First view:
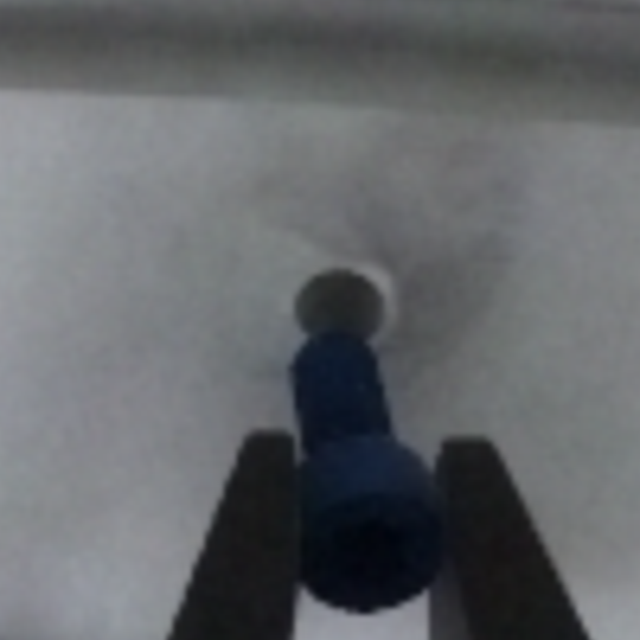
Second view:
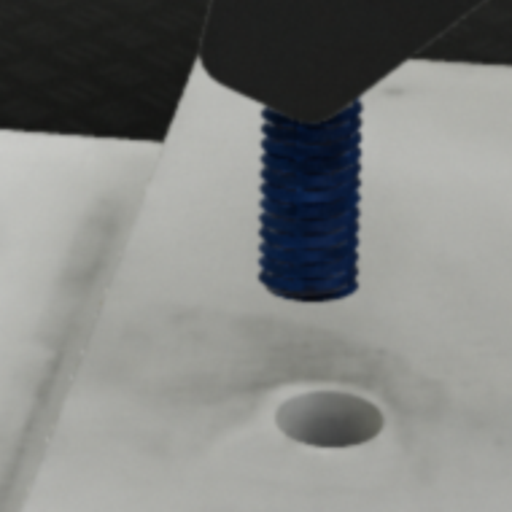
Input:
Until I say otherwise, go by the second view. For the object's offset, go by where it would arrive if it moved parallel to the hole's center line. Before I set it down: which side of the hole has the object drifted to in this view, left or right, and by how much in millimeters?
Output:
Left, 2.2 millimeters
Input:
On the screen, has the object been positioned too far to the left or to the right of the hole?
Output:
It has been positioned too far to the left.
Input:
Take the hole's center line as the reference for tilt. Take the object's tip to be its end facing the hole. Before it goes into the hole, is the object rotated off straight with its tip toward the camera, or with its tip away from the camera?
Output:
It's rotated with its tip toward the camera.
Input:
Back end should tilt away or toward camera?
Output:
toward
